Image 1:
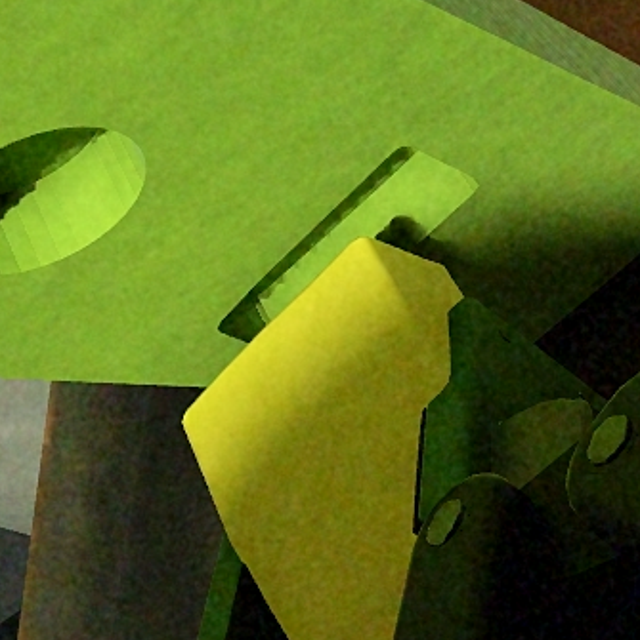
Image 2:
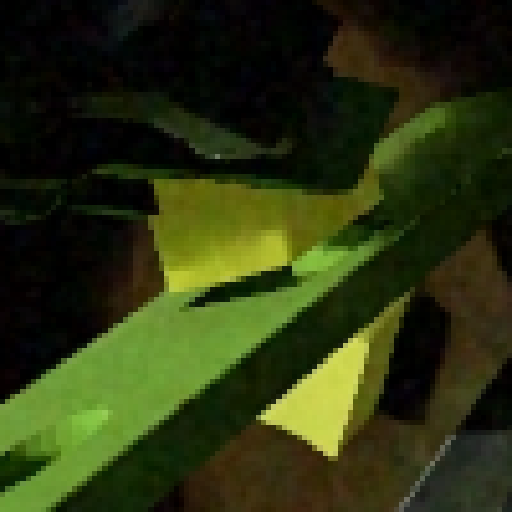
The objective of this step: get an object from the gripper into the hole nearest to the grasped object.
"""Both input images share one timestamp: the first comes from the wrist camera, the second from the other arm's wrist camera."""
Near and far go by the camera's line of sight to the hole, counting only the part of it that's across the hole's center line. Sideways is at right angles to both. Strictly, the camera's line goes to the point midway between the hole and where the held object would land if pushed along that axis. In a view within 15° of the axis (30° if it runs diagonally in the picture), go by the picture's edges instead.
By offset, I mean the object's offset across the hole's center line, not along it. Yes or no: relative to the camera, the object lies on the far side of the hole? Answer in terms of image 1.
No
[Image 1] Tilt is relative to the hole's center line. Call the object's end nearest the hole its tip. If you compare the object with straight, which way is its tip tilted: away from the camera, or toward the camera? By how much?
Away from the camera, 3 degrees
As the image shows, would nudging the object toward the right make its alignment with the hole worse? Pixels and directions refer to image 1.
No
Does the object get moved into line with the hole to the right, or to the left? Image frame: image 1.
right
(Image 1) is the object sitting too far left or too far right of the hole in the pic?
too far left
